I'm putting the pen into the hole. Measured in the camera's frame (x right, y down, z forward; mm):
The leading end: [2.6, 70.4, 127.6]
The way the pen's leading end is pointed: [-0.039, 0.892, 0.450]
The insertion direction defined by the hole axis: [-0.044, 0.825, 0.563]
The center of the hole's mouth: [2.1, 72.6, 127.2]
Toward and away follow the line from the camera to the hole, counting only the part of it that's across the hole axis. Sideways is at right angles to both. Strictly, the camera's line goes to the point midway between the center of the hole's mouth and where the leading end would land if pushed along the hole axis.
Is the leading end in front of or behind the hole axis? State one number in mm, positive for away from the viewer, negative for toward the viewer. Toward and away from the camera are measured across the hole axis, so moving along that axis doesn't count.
+1.6

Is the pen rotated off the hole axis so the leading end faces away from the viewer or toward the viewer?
toward

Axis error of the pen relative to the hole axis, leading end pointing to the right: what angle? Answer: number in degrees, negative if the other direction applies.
+1
